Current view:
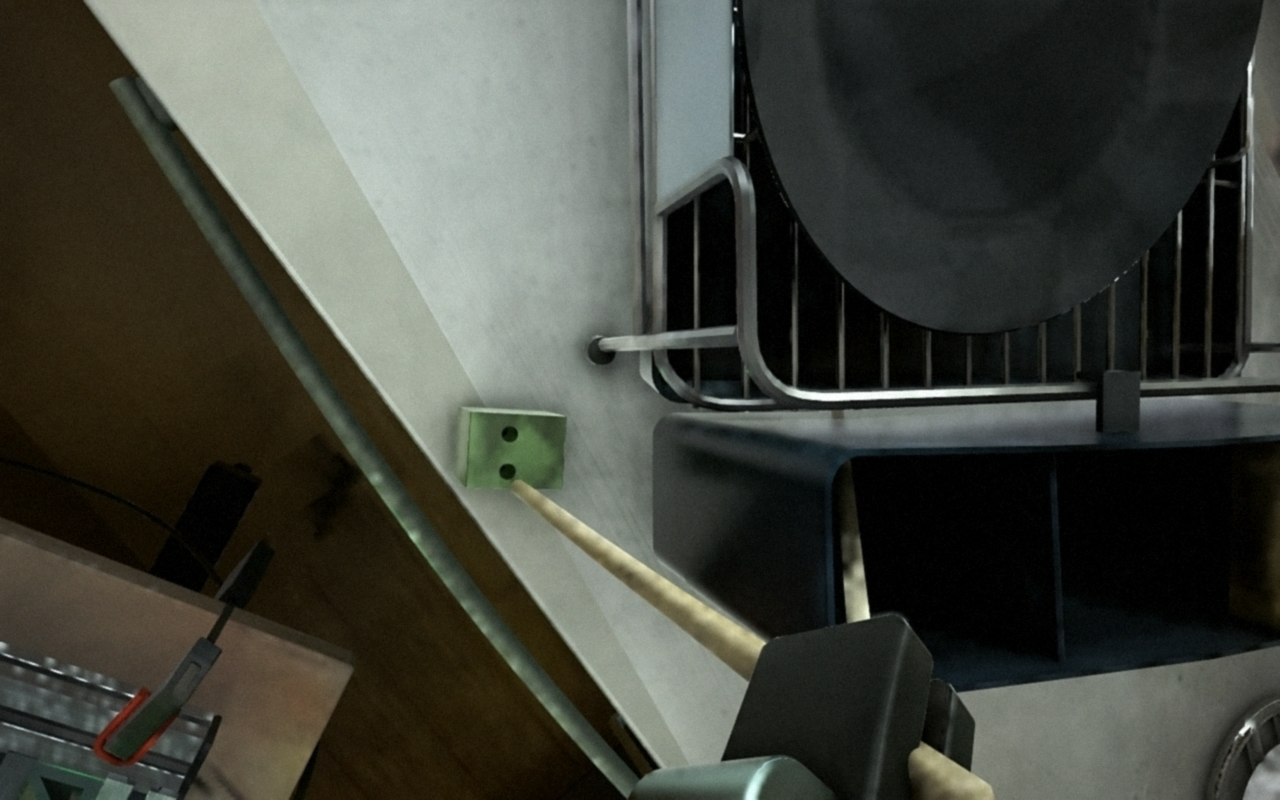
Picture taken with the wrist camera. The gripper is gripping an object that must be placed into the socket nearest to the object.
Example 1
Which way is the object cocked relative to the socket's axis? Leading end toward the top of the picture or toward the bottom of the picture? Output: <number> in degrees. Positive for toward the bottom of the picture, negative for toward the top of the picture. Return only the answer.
0

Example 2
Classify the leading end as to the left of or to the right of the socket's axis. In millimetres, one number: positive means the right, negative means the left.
0.9

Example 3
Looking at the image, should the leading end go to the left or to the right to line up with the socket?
Left

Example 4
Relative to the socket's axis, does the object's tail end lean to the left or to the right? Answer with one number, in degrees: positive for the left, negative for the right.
-1

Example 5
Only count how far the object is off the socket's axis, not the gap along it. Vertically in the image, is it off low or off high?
Low

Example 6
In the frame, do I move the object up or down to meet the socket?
up
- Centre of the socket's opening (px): (507, 471)
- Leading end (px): (517, 486)
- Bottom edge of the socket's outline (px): (507, 479)
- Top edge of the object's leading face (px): (517, 479)
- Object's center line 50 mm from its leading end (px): (546, 507)
